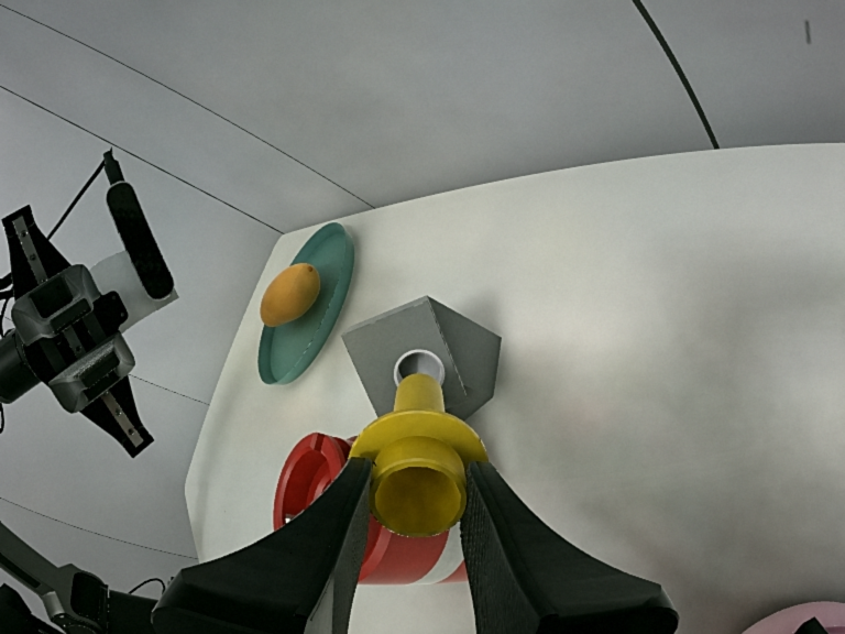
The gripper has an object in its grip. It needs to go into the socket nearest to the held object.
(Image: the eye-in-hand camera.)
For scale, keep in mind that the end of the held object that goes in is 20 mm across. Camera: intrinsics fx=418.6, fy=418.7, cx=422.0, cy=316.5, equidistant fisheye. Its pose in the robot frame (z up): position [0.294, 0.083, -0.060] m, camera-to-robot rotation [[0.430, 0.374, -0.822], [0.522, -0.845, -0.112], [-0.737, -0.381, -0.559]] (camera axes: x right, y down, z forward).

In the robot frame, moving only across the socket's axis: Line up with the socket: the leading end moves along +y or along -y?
+y
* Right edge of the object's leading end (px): (442, 394)
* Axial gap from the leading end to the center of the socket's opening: 17.0 mm
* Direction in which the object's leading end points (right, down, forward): [0.00, -0.19, 0.98]
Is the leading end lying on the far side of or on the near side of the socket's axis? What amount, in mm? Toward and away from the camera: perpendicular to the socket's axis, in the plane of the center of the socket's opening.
4.4 mm to the far side
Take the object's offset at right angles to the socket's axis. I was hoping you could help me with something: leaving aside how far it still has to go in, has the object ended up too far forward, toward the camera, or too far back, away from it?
back
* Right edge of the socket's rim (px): (441, 374)
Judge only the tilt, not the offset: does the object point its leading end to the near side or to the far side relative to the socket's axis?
Near side
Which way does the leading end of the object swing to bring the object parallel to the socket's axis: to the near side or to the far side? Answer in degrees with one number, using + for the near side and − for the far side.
-4
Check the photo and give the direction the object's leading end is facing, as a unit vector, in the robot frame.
[-0.88, 0.05, -0.47]
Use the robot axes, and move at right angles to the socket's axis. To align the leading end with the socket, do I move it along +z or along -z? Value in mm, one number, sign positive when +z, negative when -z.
+2.1
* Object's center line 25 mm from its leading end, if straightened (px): (419, 415)
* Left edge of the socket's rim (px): (396, 374)
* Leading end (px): (419, 394)
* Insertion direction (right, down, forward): [0.00, -0.13, 0.99]
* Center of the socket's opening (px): (419, 374)
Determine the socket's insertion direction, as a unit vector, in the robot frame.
[-0.87, 0.00, -0.50]
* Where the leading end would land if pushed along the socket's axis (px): (419, 383)
